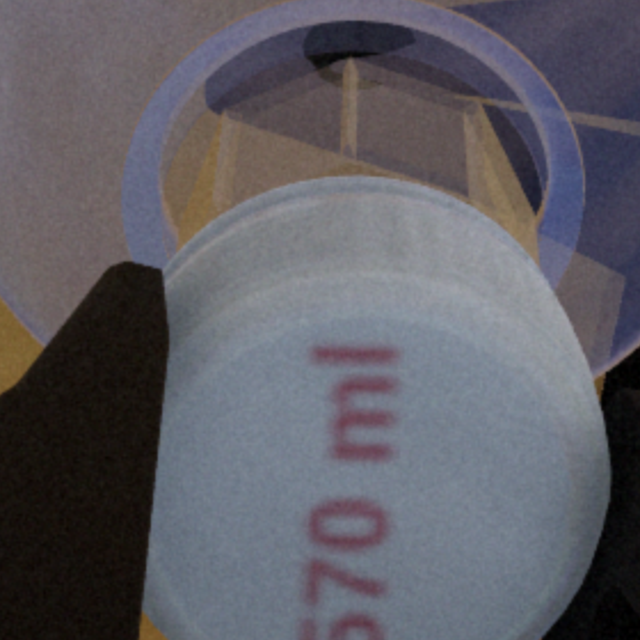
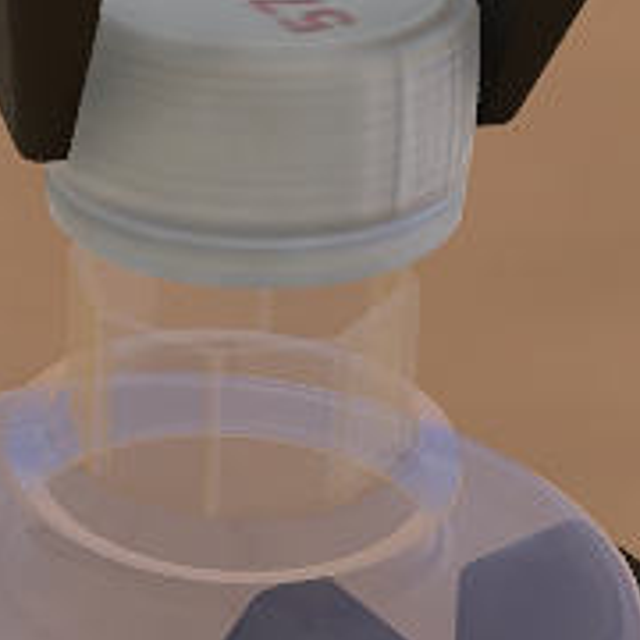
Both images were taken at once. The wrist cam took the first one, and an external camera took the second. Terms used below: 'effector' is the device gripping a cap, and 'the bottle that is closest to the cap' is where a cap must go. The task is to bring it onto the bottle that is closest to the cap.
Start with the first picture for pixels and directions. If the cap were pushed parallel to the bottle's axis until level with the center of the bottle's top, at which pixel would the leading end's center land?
(350, 334)
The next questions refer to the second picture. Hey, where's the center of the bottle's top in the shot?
(243, 265)
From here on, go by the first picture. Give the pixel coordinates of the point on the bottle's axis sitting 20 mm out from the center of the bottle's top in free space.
(352, 470)
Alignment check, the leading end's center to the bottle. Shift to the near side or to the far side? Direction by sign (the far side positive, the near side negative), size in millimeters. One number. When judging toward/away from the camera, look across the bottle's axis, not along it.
-1.8
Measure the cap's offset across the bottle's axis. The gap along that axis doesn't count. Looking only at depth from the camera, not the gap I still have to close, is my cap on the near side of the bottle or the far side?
It's on the far side.
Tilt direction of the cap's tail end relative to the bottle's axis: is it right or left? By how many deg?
3° right
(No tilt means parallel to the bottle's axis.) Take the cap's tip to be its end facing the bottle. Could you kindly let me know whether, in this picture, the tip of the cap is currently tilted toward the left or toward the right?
The tip is tilted toward the left.
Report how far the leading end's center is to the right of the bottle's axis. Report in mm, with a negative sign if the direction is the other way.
-0.3
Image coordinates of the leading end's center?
(349, 380)
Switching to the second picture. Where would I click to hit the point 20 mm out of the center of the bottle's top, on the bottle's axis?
(251, 36)
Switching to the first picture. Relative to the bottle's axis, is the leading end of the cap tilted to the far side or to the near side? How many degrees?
6° to the far side
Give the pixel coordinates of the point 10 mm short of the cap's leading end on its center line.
(355, 446)
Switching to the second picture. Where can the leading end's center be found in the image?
(255, 207)
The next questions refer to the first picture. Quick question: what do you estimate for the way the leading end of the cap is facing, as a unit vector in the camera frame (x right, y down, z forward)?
[-0.08, -0.34, 0.94]
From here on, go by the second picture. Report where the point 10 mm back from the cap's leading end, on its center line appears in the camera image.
(257, 85)
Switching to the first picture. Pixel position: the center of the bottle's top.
(354, 313)
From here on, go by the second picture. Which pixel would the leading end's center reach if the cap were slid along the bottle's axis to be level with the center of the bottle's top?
(252, 276)
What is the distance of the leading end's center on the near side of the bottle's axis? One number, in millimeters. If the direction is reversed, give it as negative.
+1.6
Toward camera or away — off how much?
1.6 mm toward the camera.
